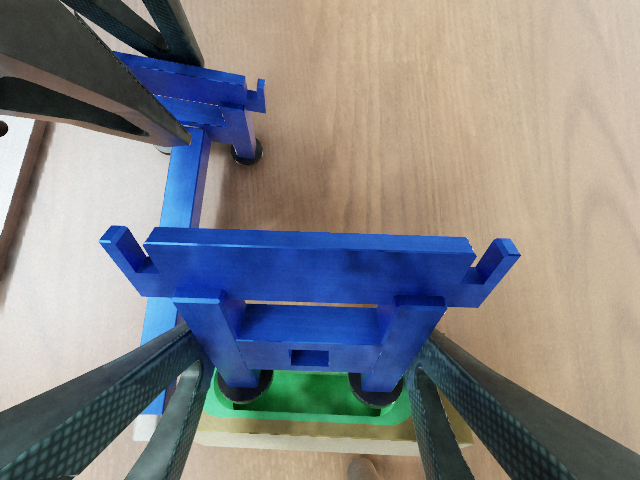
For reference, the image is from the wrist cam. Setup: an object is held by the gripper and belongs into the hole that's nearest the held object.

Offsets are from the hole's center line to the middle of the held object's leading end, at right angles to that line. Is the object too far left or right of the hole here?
right
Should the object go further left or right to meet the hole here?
left
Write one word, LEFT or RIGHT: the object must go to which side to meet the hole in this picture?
LEFT
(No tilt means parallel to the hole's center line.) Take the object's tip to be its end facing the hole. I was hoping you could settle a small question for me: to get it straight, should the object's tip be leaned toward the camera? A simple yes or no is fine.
No
